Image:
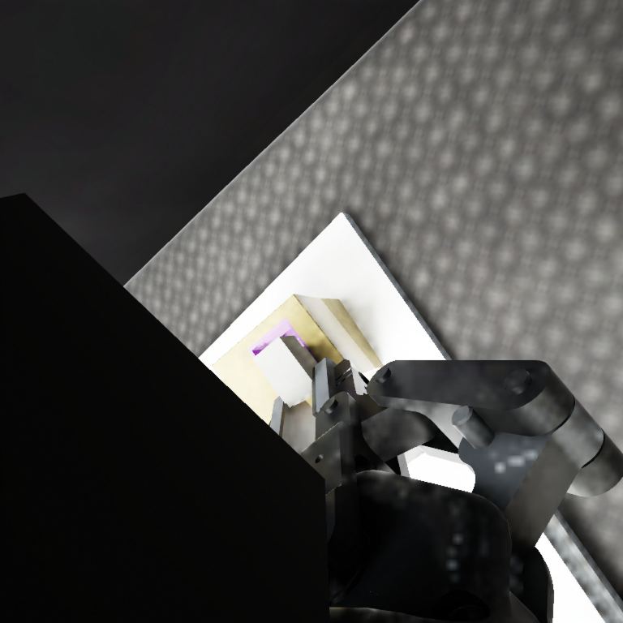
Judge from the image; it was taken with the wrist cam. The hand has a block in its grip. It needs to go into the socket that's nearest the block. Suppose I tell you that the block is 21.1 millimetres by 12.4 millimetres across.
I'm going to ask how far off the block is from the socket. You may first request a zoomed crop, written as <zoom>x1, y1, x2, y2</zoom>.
<zoom>220, 250, 430, 460</zoom>
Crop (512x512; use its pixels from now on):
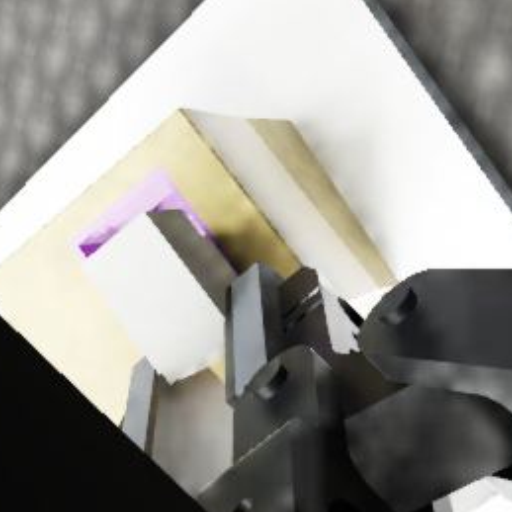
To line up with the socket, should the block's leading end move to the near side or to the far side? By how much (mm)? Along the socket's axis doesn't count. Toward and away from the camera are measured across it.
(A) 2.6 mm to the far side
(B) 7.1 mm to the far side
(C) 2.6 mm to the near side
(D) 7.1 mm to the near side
B
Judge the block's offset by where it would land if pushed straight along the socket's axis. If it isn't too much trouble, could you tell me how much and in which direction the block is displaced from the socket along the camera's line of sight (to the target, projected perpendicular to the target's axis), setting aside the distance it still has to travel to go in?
7.1 mm toward the camera
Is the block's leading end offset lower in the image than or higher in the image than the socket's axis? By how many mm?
2.4 mm lower
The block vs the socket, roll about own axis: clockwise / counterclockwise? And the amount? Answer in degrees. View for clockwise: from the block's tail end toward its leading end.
0 degrees
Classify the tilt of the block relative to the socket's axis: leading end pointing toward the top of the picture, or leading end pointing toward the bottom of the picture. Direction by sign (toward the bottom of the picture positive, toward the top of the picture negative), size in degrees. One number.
-1
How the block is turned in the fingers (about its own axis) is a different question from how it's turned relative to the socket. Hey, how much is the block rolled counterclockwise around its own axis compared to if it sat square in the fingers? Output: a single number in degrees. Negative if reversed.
-1
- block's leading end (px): [212, 283]
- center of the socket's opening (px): [168, 277]
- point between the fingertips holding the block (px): [245, 377]
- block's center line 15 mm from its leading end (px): [181, 291]
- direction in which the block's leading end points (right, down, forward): [0.29, 0.01, 0.96]
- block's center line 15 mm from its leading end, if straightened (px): [181, 290]
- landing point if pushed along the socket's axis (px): [213, 282]
